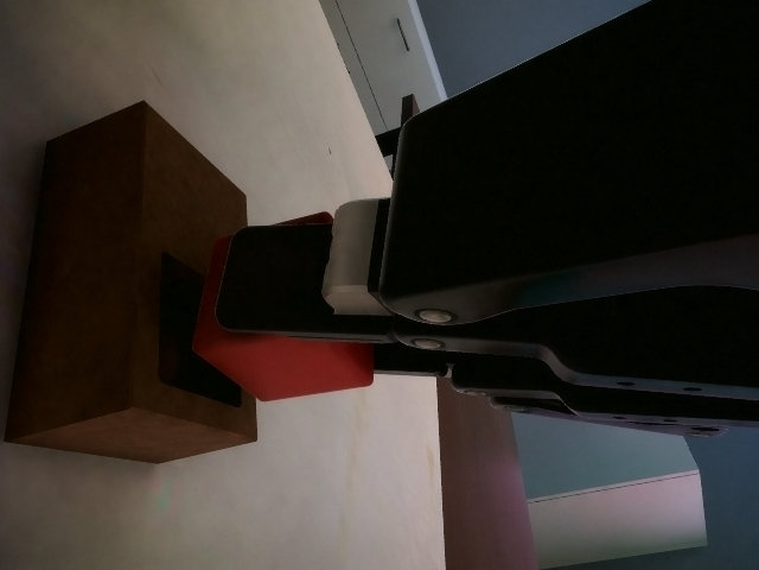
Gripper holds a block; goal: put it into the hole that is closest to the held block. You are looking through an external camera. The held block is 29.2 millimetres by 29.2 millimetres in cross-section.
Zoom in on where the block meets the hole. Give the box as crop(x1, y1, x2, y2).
crop(100, 230, 380, 510)
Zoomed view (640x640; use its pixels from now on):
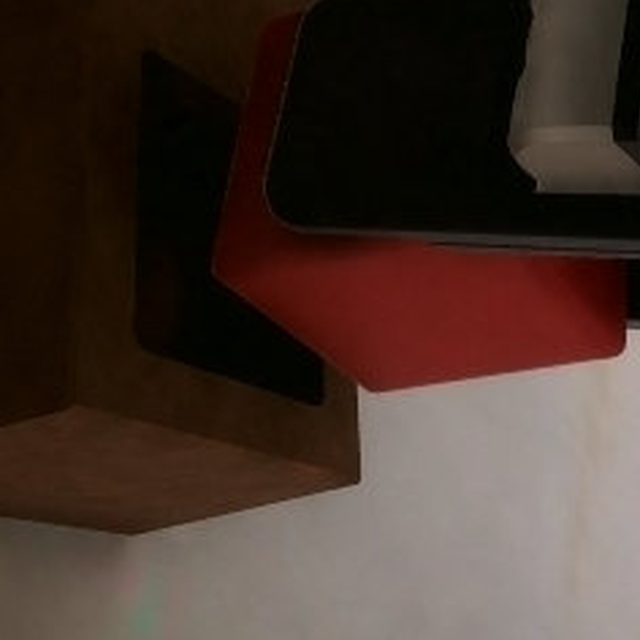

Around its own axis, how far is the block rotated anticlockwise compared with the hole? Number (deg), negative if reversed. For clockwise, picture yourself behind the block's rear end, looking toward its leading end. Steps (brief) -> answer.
Across its leading end, its midline runs from (292, 343) to (333, 95)
Matched to the hole, that would run from (307, 352) to (319, 83)
So it's rolled about 11° clockwise
So: -11

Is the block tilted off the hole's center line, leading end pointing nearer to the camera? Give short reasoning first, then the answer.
If it were straight, the block would be seen about 61° from end-on
It's seen about 59° from end-on
Its rear end leans 61 - 59 = 2° nearer to the camera, so its leading end points further from the camera
So: No

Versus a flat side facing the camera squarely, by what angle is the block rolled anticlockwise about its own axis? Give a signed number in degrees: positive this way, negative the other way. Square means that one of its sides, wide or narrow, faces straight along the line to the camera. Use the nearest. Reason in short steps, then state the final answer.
Across its leading end, its midline runs from (292, 343) to (333, 95)
Square to the camera, that would run from (341, 352) to (286, 71)
So it's rolled about 35° clockwise
So: -35

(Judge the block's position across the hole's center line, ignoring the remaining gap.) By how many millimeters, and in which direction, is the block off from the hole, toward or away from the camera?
3.6 mm away from the camera

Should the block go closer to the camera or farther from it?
Closer

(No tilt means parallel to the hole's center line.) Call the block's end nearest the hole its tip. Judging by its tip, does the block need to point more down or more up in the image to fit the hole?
down

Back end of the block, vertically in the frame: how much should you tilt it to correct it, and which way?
4°, up
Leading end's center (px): (314, 211)
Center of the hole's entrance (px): (237, 235)
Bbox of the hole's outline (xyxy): [133, 43, 324, 409]
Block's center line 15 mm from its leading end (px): (445, 185)
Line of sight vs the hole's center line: 58°
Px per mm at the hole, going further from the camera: 5.6
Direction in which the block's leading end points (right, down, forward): [-0.94, 0.19, 0.28]
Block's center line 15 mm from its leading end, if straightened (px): (445, 173)
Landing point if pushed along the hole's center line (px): (256, 228)
